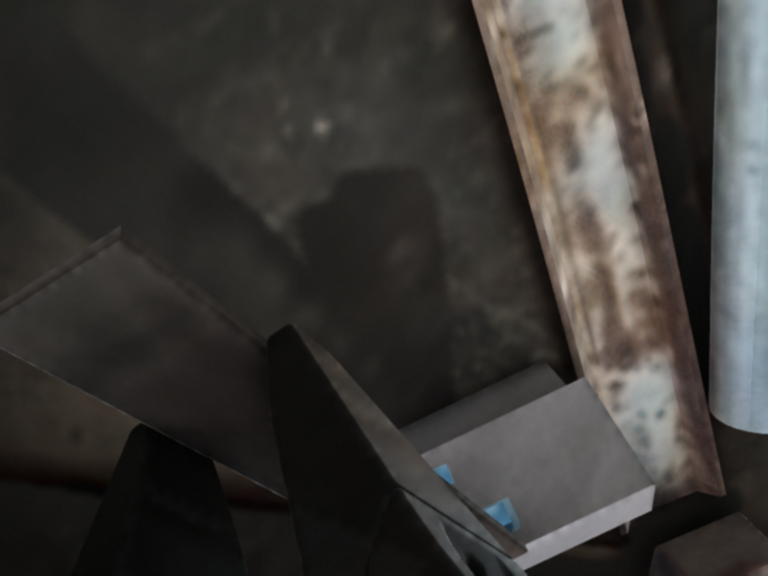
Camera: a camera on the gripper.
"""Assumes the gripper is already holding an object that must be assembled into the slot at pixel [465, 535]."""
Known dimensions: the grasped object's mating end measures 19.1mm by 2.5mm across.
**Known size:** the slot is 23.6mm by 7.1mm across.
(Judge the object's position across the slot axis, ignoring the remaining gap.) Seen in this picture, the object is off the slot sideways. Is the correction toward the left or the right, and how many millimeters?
Toward the left, 6.7 mm

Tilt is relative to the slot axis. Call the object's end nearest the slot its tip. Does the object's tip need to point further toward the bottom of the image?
No

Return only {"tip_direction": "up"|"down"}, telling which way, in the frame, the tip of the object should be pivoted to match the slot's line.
{"tip_direction": "up"}

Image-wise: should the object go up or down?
Up

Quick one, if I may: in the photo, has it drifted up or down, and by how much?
Down, 9.0 mm

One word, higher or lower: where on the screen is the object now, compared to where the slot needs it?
lower

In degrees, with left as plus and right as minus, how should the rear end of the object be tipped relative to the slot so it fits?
-13.5°

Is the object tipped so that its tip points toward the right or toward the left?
Its tip points toward the right.
